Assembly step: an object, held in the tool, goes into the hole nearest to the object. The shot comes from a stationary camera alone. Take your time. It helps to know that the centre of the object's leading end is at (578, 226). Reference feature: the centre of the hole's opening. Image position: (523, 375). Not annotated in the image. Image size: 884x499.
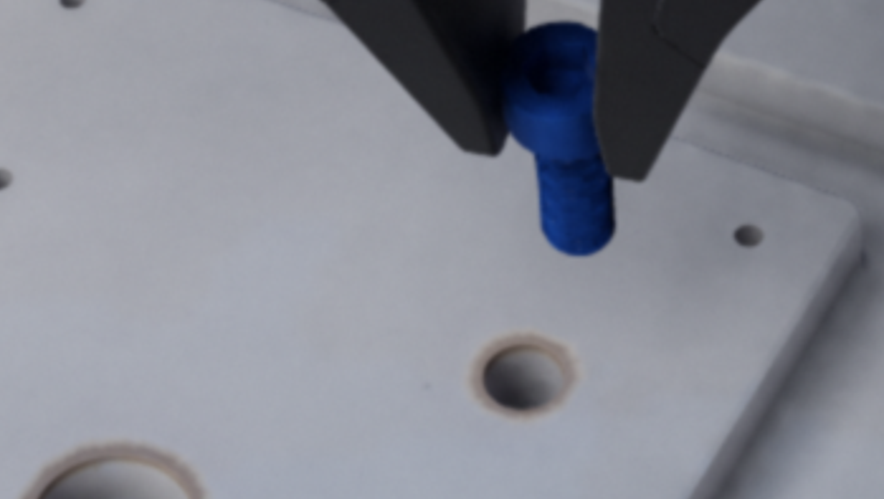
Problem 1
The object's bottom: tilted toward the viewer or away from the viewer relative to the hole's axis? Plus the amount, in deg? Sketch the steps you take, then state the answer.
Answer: Bottom at (578, 226)
20 mm back along its center line: (565, 114)
If it were straight, that would be at (573, 97)
The difference has a component of 15.2 px toward the viewer
At about 7.13 px/mm, that's 15.2 / 7.13 = 2.1 mm
Its tail end leans asin(2.1 / 20) = 6° that way, so its bottom points away from the viewer
Answer: away, 6 degrees

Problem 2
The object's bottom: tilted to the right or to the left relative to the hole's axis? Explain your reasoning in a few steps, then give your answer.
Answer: Bottom at (578, 226)
20 mm back along its center line: (565, 114)
If it were straight, that would be at (573, 97)
The difference has a component of 9.5 px to the left
At about 9.76 px/mm, that's 9.5 / 9.76 = 1.0 mm
Its tail end leans asin(1.0 / 20) = 3° that way, so its bottom points to the right
Answer: right

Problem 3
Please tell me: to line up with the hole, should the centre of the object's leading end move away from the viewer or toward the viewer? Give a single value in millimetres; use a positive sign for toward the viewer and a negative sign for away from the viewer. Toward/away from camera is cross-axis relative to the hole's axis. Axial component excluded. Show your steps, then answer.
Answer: Bottom at (578, 226), hole at (523, 375)
Gap along the axis ≈ 27.4 mm
Pushed straight in, it lands at (584, 389)
Its miss has a component of 16.2 px toward the viewer
Scale that way ≈ 6.93 px/mm
Offset = 16.2 / 6.93 = 2.3 mm
Answer: -2.3
